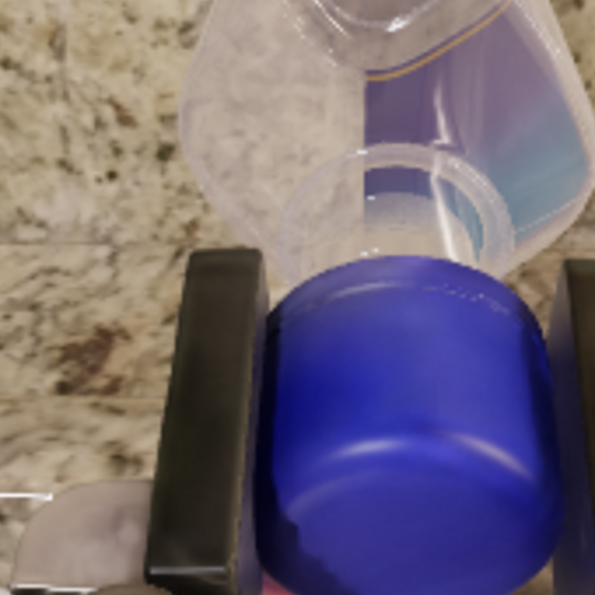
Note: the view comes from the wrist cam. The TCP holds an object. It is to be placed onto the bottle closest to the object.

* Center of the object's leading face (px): (400, 364)
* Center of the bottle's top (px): (397, 331)
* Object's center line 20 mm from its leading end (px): (404, 520)
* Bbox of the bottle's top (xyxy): [297, 245, 498, 407]
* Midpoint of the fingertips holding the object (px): (401, 311)
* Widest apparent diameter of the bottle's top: 201 px
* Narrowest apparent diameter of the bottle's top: 161 px
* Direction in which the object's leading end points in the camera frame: [-0.01, -0.72, 0.70]
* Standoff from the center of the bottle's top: 22 mm
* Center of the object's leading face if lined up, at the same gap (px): (400, 446)
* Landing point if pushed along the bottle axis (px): (397, 253)
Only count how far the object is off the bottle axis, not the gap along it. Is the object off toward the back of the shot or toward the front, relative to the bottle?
Toward the front
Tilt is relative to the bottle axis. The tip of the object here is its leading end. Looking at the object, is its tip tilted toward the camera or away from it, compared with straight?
toward
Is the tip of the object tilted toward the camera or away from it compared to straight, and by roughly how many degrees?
Toward the camera, 8°
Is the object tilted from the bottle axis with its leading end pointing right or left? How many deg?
0°
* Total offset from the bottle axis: 11 mm
